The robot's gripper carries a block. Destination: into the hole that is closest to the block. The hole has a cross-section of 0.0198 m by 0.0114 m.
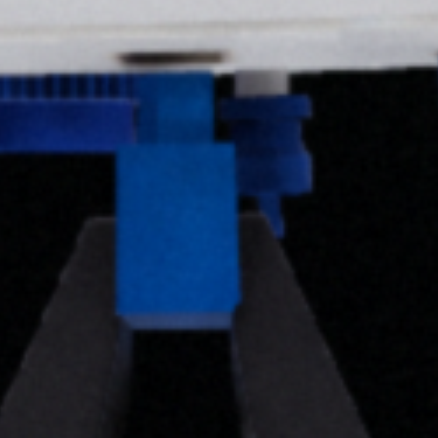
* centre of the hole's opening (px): (171, 58)
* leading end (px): (174, 93)
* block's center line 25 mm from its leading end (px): (178, 314)
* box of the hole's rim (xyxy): [115, 51, 222, 65]
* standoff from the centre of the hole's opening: 4.0 mm
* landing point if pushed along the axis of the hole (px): (174, 59)
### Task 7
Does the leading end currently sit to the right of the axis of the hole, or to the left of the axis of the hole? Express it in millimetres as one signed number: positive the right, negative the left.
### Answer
0.3
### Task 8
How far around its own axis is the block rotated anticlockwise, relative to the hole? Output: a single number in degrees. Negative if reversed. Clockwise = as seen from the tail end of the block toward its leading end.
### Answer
-4
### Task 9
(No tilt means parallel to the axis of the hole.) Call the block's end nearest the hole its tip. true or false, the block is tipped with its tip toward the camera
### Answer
false
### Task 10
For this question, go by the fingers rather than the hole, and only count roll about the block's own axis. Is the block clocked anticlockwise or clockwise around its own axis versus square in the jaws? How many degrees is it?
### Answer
clockwise, 3°
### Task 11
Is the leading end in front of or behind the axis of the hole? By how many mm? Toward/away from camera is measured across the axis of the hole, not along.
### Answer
Hard to tell from this view: somewhere between 17.0 mm in front and 6.0 mm behind. A closer look or another angle would help.
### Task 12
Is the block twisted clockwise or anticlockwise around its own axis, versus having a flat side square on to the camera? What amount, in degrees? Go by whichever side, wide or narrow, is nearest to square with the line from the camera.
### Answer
clockwise, 1°
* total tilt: 14°
